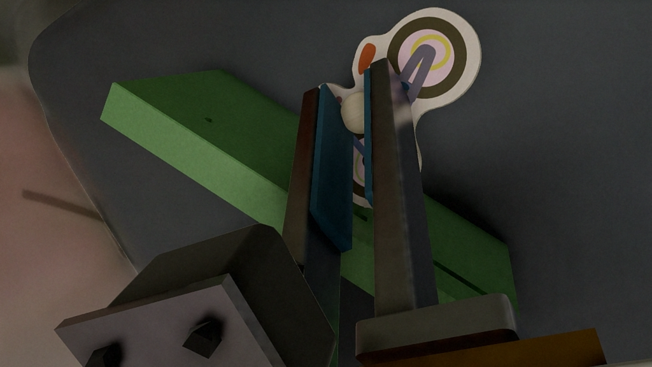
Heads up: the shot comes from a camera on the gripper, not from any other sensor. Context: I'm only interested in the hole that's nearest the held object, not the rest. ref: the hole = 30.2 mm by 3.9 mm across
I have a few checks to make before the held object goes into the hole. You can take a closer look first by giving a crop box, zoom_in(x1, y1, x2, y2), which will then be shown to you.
zoom_in(180, 0, 540, 360)
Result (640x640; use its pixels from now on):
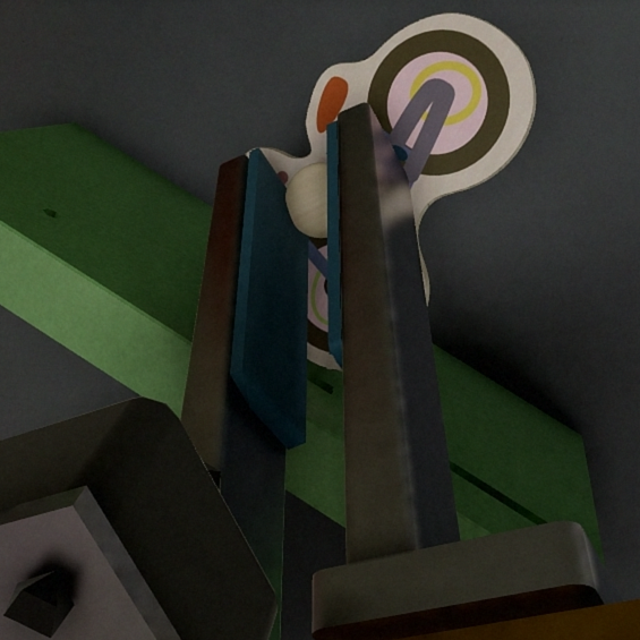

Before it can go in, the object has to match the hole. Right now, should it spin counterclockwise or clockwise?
counterclockwise

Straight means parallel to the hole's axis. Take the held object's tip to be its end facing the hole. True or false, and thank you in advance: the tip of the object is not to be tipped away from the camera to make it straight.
False

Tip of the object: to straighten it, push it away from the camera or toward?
Away

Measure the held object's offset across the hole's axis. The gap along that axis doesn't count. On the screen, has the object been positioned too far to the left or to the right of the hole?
It has been positioned too far to the right.

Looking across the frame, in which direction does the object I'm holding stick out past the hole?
To the right.
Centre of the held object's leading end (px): (306, 356)
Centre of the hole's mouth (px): (269, 351)
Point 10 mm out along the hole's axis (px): (293, 310)
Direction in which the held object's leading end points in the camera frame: [-0.48, 0.82, 0.32]
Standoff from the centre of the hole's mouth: 2.5 mm
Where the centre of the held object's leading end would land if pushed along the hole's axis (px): (300, 366)
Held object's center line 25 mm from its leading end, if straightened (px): (370, 253)
